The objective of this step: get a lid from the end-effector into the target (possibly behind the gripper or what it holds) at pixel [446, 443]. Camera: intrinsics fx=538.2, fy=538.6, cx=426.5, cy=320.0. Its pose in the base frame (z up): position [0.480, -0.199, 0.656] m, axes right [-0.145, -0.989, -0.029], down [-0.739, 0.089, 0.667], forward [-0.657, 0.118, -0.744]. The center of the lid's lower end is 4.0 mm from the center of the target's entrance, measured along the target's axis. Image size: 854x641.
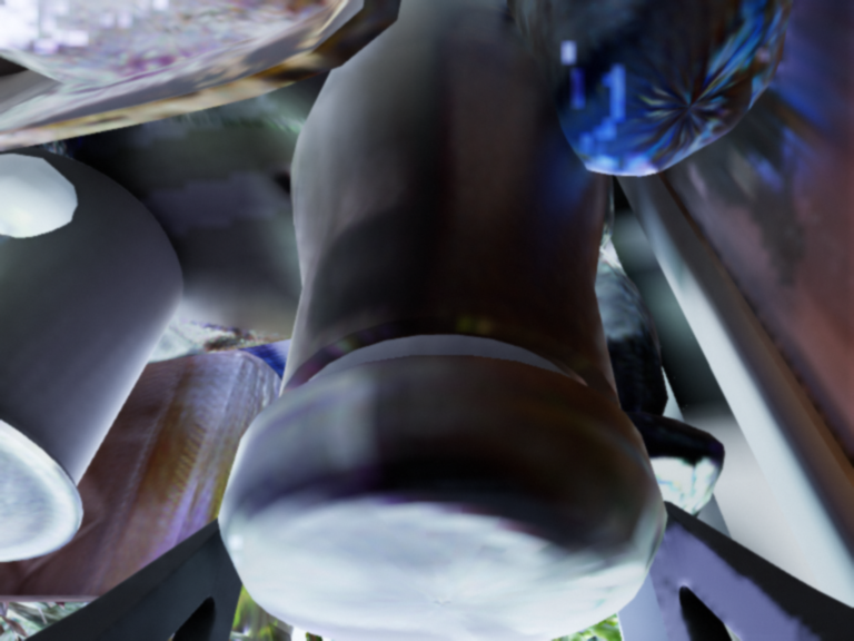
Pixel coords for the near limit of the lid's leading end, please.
[439, 334]
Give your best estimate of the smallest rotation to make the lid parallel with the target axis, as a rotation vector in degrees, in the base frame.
[-1, 1, 0]
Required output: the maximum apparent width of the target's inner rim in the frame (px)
309 px
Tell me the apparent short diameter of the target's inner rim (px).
187 px
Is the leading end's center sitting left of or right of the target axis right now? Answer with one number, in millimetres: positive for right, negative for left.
-1.7
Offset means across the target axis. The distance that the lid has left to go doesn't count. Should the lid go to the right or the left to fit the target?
It should go to the right.
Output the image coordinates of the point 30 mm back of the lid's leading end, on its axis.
[441, 580]
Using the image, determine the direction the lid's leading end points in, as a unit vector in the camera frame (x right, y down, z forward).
[0.00, -0.68, 0.73]
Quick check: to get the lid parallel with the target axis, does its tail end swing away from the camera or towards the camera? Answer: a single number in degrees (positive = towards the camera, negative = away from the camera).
1.0
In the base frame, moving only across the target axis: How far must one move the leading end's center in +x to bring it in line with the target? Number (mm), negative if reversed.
-6.7
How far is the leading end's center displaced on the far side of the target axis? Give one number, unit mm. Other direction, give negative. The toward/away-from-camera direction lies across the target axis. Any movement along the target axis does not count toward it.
-6.6
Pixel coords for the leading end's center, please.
[439, 440]
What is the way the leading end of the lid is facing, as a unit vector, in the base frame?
[0.02, 0.02, -1.00]
